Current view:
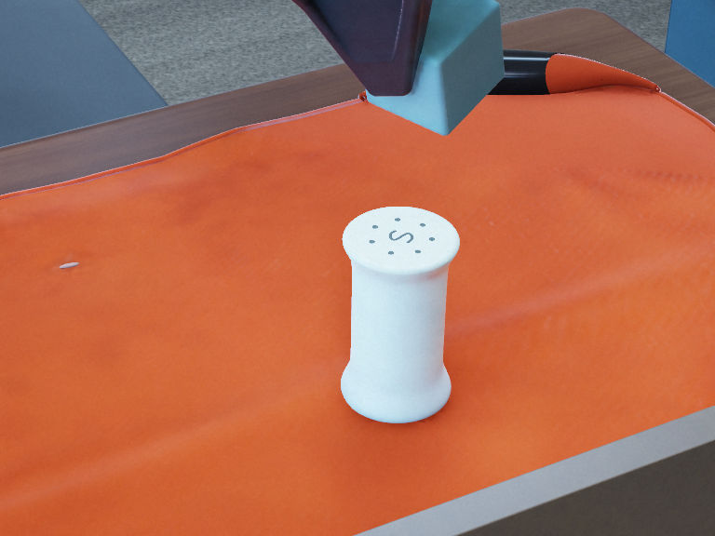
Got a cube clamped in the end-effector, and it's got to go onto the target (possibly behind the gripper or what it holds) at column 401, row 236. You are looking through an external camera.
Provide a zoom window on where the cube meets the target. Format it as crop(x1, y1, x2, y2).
crop(220, 0, 640, 420)
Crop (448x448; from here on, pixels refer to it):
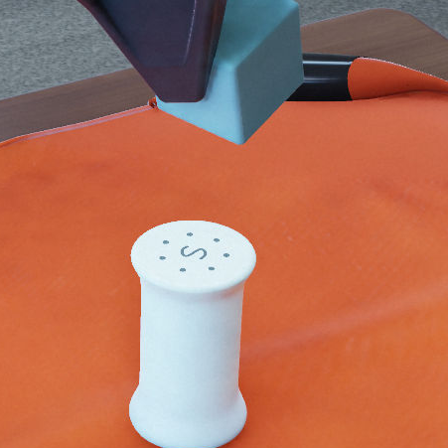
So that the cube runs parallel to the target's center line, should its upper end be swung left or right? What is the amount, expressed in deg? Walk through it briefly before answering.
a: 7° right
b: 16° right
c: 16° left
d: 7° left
Bottom at [231, 96]
20 mm back along its center line: [223, 25]
If it were straight, that would be at [235, 12]
The difference has a component of 11.4 px left
At about 4.79 px/mm, that's 11.4 / 4.79 = 2.4 mm
Its upper end leans asin(2.4 / 20) = 7° that way, so its bottom points right
Answer: a
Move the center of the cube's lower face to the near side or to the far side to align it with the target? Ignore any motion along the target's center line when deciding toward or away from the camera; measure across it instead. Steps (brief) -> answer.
Bottom at [231, 96], target at [193, 252]
Gap along the axis ≈ 45.8 mm
Pushed straight on, it lands at [222, 270]
Its miss has a component of 16.6 px to the near side
Scale that way ≈ 2.43 px/mm
Offset = 16.6 / 2.43 = 6.8 mm
Answer: far side
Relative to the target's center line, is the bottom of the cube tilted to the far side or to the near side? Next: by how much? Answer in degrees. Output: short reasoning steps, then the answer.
If it were straight, the cube would be seen about 61° from end-on
It's seen about 47° from end-on
Its upper end leans 61 - 47 = 14° to the near side, so its bottom points to the far side
Answer: far side, 14°
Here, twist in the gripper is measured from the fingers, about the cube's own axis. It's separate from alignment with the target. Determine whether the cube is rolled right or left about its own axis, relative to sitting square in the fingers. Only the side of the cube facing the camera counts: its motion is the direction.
left
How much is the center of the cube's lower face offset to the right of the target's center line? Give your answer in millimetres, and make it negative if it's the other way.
+6.9
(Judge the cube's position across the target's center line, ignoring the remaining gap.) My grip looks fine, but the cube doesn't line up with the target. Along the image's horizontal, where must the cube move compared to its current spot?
To the left of it.
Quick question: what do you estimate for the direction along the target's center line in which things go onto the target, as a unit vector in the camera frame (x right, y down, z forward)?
[-0.01, 0.82, 0.58]
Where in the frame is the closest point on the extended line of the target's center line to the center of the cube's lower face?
[199, 79]
